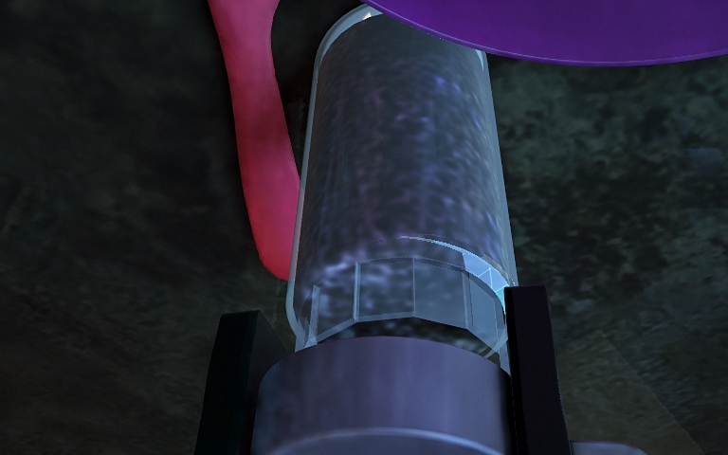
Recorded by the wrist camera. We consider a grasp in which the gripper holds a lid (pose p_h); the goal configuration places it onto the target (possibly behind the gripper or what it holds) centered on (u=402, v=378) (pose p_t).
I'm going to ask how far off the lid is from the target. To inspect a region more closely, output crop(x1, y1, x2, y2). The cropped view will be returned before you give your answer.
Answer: crop(240, 75, 620, 455)
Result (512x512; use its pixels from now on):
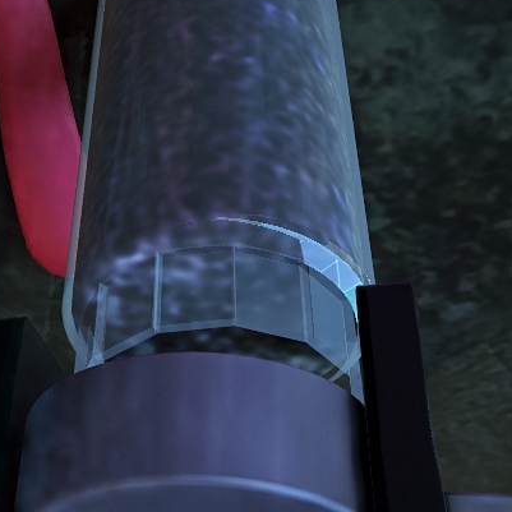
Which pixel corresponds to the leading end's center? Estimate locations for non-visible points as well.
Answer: (200, 440)
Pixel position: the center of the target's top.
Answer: (219, 408)
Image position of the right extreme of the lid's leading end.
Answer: (376, 444)
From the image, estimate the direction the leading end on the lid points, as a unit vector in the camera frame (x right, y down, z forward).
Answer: [0.04, -0.78, 0.62]
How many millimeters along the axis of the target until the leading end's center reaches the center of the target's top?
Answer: 4.8 mm
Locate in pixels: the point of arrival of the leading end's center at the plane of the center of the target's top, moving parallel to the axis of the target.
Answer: (200, 407)
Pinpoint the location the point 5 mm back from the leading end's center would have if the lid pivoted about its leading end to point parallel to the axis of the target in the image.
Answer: (200, 477)
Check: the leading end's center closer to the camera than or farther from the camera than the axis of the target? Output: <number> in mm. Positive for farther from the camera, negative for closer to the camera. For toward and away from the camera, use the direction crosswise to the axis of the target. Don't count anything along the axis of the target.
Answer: -0.4
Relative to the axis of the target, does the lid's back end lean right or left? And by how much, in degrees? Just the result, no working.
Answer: Left, 1°
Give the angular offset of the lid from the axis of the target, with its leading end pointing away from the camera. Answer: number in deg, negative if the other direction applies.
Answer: -5
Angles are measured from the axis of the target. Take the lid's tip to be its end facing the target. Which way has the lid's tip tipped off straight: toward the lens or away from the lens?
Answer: Toward the lens, by 5°.
